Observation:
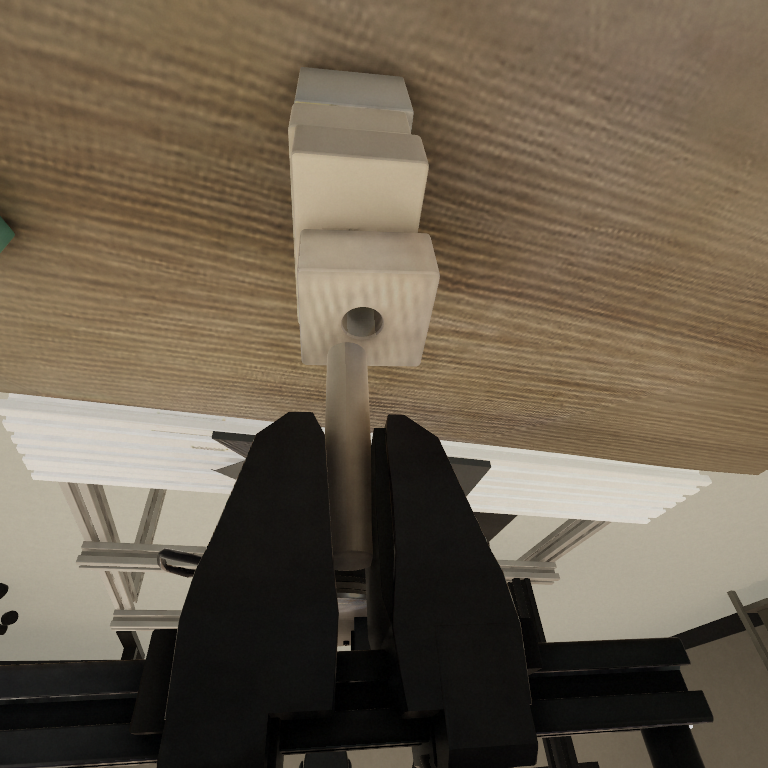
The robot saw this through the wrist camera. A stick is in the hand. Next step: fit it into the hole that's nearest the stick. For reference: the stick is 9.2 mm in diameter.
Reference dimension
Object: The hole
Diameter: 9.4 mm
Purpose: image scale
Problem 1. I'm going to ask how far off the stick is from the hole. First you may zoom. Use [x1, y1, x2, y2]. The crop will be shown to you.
[230, 260, 470, 500]
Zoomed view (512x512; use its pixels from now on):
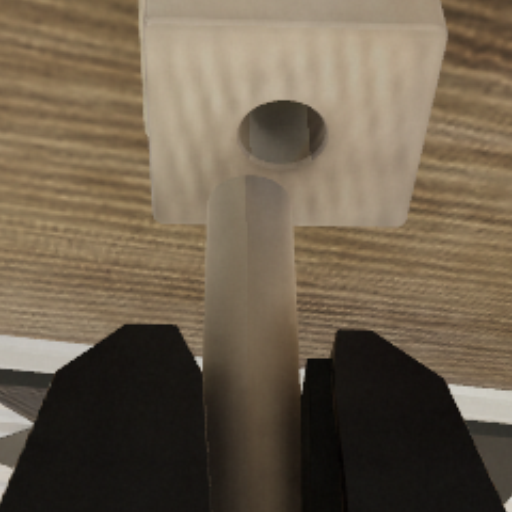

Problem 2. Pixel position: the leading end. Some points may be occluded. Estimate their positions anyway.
[249, 203]

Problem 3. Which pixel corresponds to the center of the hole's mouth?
[282, 137]

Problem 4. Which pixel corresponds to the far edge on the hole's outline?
[283, 170]

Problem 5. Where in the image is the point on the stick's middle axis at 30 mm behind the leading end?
[252, 444]

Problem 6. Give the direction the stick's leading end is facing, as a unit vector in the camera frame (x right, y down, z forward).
[-0.06, -0.76, 0.65]

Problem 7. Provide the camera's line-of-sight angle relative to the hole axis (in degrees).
41.7 degrees

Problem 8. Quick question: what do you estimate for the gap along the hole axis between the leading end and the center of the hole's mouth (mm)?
5 mm

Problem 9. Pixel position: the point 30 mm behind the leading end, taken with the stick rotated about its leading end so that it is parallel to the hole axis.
[254, 442]

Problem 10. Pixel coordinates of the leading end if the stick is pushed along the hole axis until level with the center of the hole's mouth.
[249, 171]

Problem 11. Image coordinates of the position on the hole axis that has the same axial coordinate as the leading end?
[284, 170]

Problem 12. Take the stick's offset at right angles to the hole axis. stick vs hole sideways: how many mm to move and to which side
4 mm, right

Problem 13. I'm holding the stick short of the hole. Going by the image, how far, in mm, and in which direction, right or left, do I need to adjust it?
4 mm, right

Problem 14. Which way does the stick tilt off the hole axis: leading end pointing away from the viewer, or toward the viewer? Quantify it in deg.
toward, 0.6 degrees

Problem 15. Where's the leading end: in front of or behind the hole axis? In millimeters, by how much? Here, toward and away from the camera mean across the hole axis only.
behind, 5 mm

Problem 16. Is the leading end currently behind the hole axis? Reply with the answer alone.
yes
